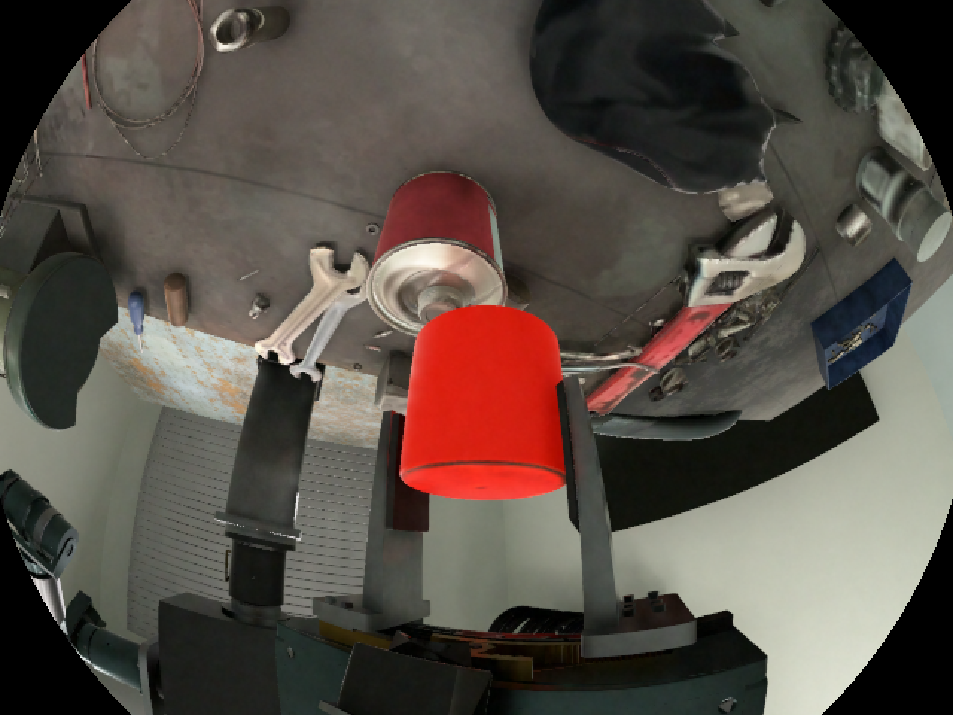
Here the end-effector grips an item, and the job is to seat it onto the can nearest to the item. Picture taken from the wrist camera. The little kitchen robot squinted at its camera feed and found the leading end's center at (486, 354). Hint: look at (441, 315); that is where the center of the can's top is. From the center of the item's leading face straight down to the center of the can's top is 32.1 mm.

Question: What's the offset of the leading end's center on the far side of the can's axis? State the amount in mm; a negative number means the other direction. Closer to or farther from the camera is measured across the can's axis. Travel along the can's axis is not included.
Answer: -14

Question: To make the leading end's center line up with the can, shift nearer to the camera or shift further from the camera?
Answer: further

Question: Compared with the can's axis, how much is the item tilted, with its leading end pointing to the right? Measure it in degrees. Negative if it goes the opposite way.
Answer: 3.2

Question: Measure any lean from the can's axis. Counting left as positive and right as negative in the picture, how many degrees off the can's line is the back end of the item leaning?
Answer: 3.2°

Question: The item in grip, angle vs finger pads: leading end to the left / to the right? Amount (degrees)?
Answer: right, 0.1°

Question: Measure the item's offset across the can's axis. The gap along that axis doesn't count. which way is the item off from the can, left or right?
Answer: right

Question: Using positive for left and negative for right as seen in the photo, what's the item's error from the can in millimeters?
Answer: -19 mm

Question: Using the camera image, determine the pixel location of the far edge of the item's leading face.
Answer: (483, 389)

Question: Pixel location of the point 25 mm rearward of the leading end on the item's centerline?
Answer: (486, 412)

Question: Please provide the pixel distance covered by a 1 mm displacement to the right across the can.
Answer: 2.1

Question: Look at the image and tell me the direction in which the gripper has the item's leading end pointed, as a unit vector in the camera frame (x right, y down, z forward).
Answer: [0.02, -0.82, 0.57]

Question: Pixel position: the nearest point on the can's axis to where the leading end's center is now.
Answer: (439, 373)

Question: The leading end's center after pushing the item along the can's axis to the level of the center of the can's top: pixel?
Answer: (483, 295)
